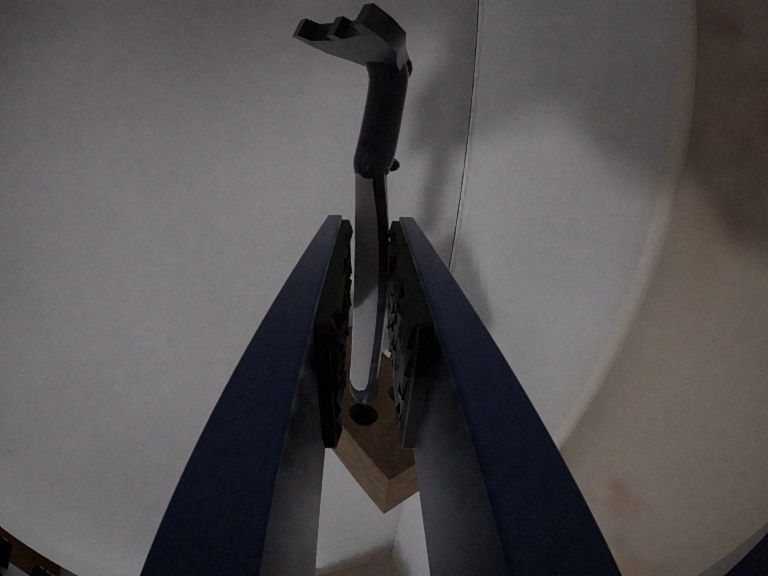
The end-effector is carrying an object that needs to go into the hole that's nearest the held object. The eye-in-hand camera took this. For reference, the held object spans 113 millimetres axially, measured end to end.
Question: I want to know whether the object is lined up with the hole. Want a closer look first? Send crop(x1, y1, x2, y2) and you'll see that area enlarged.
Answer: crop(280, 280, 440, 440)
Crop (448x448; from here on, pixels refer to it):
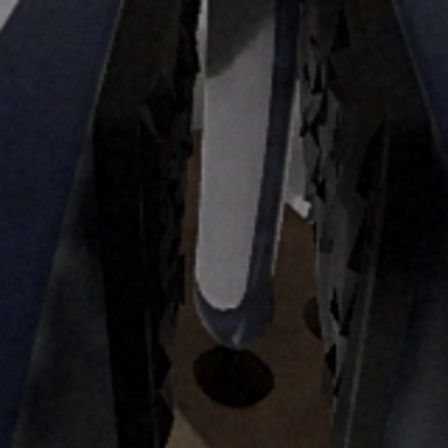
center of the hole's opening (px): (233, 375)
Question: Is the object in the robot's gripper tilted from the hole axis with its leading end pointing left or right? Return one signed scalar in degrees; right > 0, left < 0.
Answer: 0
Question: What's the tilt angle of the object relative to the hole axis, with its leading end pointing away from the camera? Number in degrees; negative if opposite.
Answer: 8
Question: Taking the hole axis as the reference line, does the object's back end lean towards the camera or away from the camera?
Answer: towards
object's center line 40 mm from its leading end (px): (242, 95)
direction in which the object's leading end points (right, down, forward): [-0.06, 0.79, 0.60]
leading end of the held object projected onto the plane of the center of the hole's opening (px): (233, 375)
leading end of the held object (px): (234, 324)
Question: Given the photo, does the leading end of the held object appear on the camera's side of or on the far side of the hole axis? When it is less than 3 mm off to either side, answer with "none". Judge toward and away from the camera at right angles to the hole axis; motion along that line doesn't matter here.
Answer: none
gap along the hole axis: 10.7 mm
